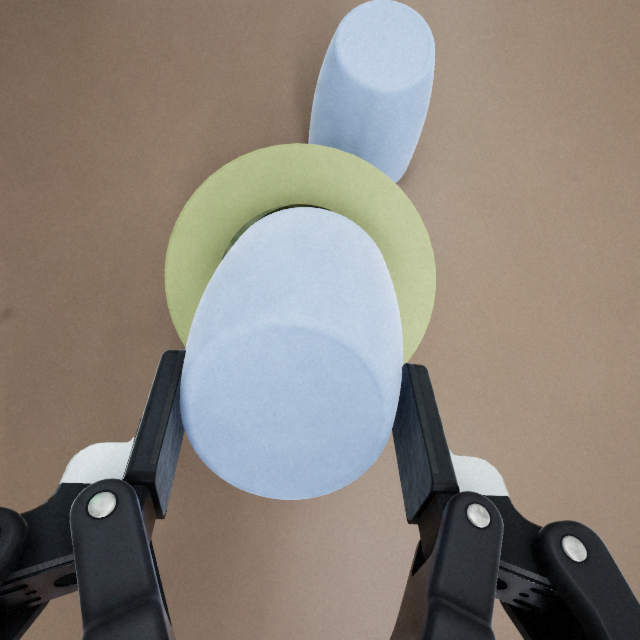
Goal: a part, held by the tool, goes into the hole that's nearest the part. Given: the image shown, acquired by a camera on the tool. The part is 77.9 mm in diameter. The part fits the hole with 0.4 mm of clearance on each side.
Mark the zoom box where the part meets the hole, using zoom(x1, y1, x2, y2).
zoom(120, 90, 450, 420)
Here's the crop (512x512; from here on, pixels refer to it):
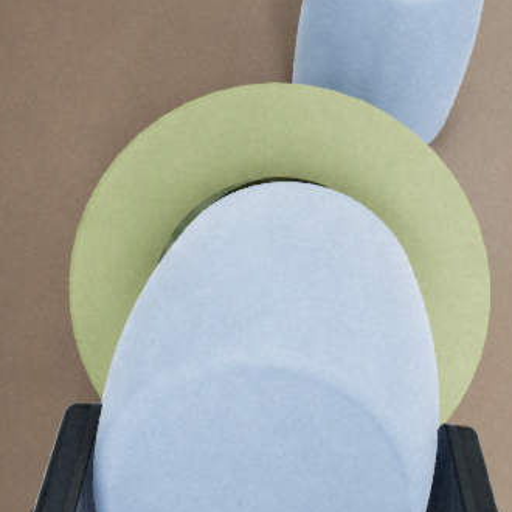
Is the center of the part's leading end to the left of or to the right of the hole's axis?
right
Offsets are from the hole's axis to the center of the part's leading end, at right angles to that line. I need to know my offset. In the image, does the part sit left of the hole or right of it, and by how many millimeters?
Right of it, 3.3 mm
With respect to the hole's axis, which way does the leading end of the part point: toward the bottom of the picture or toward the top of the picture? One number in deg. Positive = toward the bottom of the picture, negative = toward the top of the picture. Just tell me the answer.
-5.8
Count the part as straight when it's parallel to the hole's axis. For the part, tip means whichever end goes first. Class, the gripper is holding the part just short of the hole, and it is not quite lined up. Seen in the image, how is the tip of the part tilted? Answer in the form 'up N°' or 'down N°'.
up 5.8°
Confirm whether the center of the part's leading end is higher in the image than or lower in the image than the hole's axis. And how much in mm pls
lower, 0.6 mm
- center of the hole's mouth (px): (278, 307)
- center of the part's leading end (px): (288, 314)
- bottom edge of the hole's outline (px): (280, 427)
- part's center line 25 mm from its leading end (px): (284, 341)
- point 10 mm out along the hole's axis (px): (276, 314)
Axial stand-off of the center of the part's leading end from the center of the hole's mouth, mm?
Unclear from nearly end-on: roughly 0 to 18 mm. A side view would settle it.
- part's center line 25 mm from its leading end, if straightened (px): (284, 332)
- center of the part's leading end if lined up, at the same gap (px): (277, 312)
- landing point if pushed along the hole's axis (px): (289, 309)
